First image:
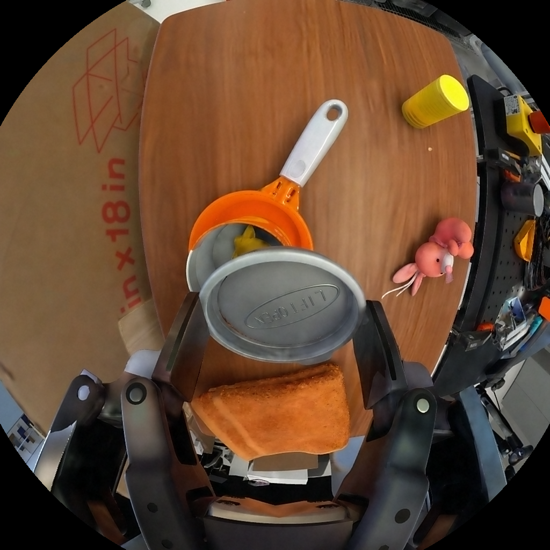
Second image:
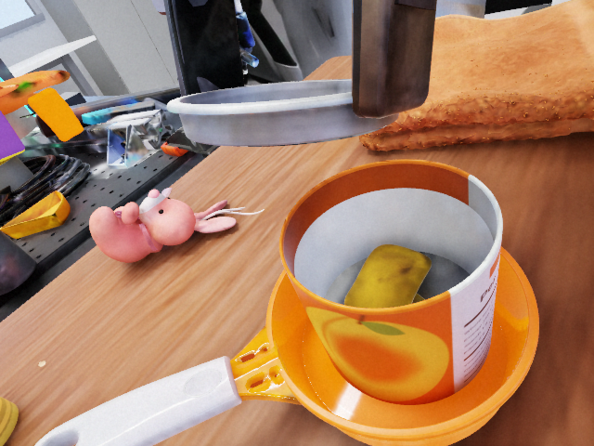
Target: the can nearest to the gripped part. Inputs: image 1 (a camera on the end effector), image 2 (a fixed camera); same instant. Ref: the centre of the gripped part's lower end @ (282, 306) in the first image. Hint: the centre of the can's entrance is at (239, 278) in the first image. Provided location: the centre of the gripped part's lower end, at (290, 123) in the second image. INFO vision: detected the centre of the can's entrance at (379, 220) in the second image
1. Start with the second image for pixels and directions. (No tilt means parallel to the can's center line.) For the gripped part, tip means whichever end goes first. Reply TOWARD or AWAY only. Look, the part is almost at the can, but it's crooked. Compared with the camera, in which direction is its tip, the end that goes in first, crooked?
TOWARD

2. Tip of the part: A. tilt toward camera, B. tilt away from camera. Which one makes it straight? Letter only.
B

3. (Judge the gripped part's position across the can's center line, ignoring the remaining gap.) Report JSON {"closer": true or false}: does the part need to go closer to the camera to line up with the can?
{"closer": true}

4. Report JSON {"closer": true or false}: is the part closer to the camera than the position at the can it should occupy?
{"closer": false}

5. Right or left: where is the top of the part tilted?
right

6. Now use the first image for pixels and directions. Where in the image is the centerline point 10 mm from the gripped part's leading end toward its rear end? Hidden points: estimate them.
(282, 325)

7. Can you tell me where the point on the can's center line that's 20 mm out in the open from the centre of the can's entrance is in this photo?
(230, 293)

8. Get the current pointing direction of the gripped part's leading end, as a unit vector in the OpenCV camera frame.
[0.05, -0.63, 0.78]

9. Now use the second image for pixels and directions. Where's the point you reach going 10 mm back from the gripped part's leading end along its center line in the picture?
(288, 87)

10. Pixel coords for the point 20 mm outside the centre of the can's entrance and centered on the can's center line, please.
(367, 164)

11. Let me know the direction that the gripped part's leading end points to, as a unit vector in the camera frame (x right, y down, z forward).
[0.07, 0.90, 0.43]

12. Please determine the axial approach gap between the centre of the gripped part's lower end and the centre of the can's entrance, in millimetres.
30.1

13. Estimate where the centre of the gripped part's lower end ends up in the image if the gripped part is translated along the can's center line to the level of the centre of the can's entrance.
(318, 202)

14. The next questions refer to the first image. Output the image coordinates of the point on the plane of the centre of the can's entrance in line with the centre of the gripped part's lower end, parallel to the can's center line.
(282, 281)
